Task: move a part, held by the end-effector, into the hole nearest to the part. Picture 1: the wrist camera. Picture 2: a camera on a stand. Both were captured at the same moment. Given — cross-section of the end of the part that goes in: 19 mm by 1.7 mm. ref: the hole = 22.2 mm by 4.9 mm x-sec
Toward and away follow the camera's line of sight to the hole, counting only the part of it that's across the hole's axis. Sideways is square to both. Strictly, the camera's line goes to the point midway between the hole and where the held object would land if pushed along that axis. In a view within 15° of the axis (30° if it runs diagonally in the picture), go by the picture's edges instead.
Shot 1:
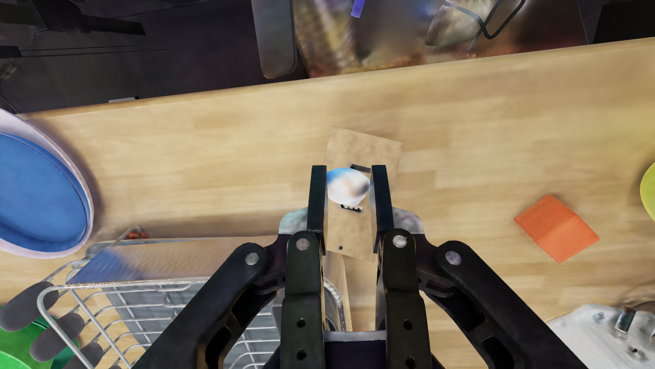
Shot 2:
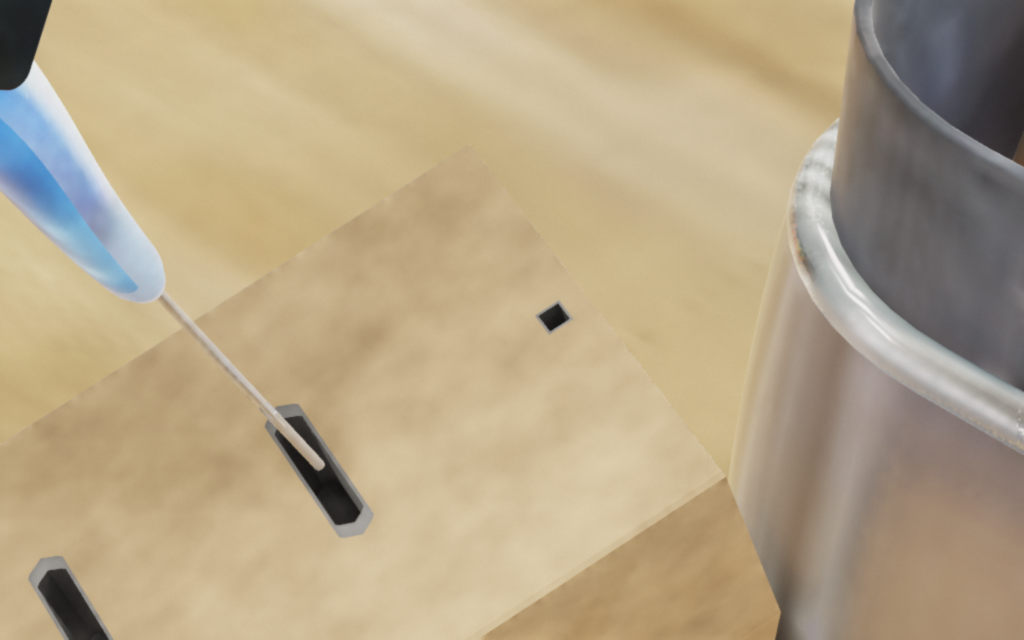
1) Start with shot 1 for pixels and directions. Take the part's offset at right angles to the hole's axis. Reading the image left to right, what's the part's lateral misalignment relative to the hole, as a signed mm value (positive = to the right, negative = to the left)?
+3 mm

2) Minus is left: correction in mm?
-3 mm

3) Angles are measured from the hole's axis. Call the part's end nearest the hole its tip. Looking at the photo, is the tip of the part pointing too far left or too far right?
It's pointing too far right.

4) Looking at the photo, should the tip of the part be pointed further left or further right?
It should be pointed further left.

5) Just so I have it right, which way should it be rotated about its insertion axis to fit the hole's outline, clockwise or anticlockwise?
Clockwise

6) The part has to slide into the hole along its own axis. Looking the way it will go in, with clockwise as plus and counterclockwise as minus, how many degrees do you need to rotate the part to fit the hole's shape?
+8°

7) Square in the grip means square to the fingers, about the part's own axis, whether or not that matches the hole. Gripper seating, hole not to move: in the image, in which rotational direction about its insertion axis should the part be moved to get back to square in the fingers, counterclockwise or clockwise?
Counterclockwise

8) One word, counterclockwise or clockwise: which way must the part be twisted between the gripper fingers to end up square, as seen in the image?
counterclockwise

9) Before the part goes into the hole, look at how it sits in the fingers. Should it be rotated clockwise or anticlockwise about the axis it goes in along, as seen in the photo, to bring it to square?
It should be rotated anticlockwise.

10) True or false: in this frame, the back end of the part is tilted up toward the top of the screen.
True

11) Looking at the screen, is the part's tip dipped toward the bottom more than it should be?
Yes

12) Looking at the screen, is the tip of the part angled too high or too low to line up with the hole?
Too low
